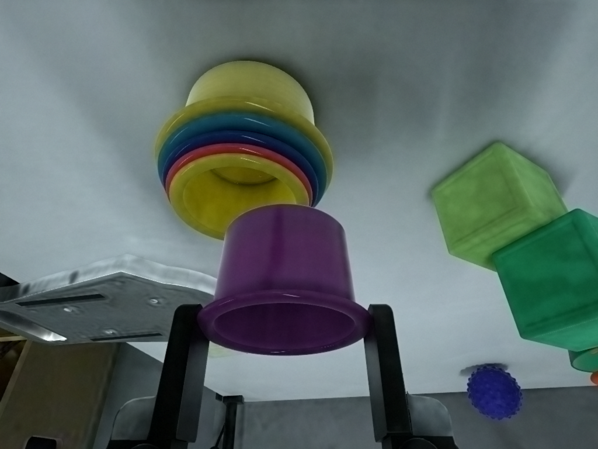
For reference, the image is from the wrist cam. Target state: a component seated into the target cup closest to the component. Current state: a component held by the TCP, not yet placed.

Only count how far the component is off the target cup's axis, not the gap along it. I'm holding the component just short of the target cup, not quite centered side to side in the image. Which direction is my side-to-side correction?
Leftward.
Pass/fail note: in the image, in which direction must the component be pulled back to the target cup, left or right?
Left
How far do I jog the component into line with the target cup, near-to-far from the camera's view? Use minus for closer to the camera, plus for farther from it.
+16 mm
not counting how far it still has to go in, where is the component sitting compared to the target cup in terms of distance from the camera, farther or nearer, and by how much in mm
nearer, 16 mm
